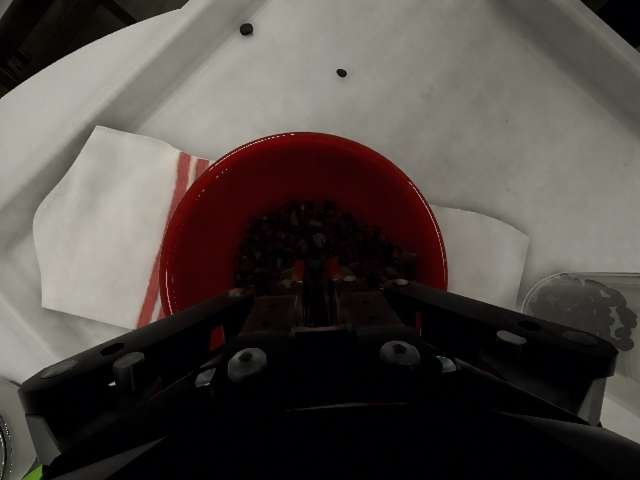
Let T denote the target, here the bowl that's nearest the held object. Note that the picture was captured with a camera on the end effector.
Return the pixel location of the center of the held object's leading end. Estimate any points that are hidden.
(315, 267)

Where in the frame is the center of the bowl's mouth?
(302, 277)

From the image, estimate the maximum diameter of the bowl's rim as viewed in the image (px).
271

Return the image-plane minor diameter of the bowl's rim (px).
266

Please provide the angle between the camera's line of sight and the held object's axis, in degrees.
5.7

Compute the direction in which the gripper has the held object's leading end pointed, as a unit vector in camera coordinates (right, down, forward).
[-0.01, 0.20, 0.98]

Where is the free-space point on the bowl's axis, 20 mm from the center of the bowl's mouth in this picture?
(297, 281)

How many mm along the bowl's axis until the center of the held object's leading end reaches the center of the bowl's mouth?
Hard to tell when looking along the axis: about 0 to 9 mm. A side view would settle it.

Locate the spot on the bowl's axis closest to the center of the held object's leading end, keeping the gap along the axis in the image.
(301, 277)

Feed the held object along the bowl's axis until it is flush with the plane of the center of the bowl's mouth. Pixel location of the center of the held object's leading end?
(315, 267)

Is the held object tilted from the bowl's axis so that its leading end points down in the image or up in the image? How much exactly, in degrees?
Hard to tell from this view: probably between 4.0° up and 29.0° down. I'd look again from closer, or from another side.

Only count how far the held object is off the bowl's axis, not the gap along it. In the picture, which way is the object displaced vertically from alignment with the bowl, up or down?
Up

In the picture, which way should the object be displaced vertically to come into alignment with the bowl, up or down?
Down

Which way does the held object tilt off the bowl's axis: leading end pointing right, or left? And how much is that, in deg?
Can't tell exactly from this view: somewhere between 29.0° left and 4.0° right. I'd look again from closer, or from another side.

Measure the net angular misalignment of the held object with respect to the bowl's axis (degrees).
9.8
